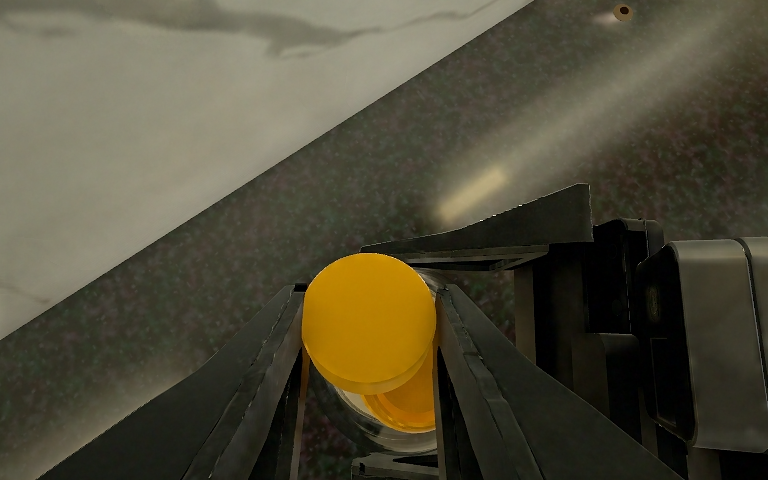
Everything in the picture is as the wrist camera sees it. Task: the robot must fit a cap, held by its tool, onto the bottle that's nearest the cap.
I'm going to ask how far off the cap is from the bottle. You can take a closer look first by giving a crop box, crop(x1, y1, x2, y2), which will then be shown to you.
crop(190, 120, 480, 410)
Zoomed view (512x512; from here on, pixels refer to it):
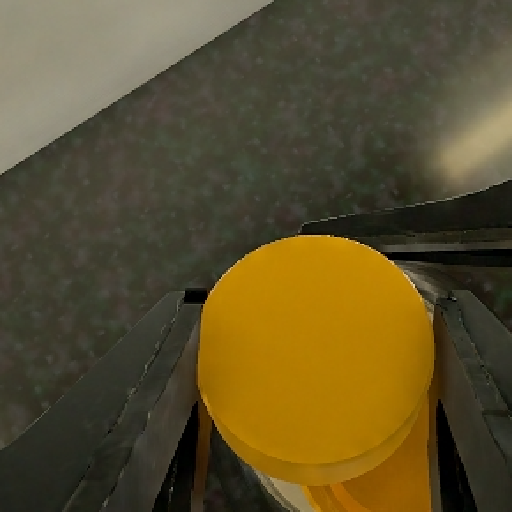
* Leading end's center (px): [315, 369]
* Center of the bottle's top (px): [403, 449]
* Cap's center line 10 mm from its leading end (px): [314, 347]
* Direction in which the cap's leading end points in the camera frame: [-0.02, 0.45, 0.89]
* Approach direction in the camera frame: [-0.02, 0.21, 0.98]
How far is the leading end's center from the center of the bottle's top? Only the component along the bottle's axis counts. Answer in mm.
Hard to tell when looking along the axis: roughly 3 to 16 mm. A side view would help.
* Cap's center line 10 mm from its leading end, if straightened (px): [313, 369]
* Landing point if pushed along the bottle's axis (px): [316, 370]
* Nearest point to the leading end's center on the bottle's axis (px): [407, 453]
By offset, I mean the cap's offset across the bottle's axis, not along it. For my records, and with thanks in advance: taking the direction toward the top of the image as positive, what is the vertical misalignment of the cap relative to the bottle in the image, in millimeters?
+10.5 mm
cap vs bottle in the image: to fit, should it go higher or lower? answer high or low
low
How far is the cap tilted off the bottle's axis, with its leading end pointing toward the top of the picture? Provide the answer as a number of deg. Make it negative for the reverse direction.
-14.7
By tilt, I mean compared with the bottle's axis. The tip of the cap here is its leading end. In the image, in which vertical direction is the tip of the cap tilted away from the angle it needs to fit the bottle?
Down
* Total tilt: 14.7°
